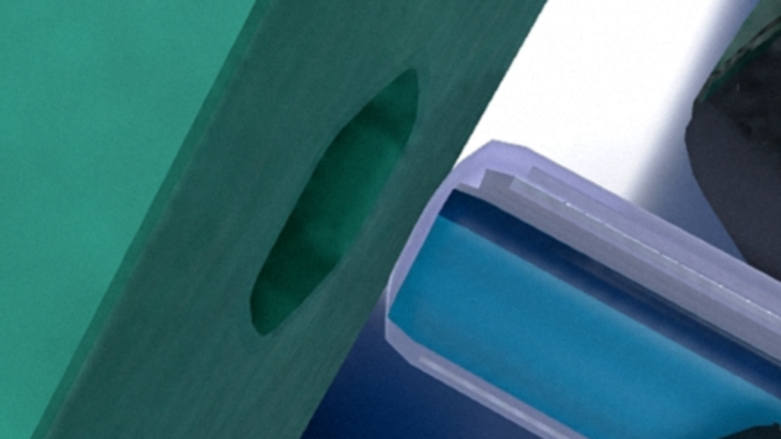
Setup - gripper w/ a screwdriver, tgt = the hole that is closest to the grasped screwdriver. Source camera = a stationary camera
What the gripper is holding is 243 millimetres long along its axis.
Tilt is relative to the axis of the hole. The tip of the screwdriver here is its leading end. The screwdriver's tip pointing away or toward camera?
toward
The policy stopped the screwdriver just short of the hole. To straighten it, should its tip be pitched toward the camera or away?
Its tip should be pitched away from the camera.
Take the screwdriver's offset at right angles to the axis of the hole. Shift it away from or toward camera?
Toward
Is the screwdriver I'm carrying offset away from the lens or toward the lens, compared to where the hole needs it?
It's offset away from the lens.
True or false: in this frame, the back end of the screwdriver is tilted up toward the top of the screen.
True
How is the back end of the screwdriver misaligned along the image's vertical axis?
Tilted up
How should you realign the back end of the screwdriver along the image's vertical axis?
Tilt it down
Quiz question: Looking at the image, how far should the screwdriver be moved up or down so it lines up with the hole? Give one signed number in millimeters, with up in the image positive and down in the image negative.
-2.0 mm
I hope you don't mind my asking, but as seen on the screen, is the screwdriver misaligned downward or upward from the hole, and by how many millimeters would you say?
Upward, 2.0 mm
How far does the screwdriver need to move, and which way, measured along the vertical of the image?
2.0 mm toward the bottom
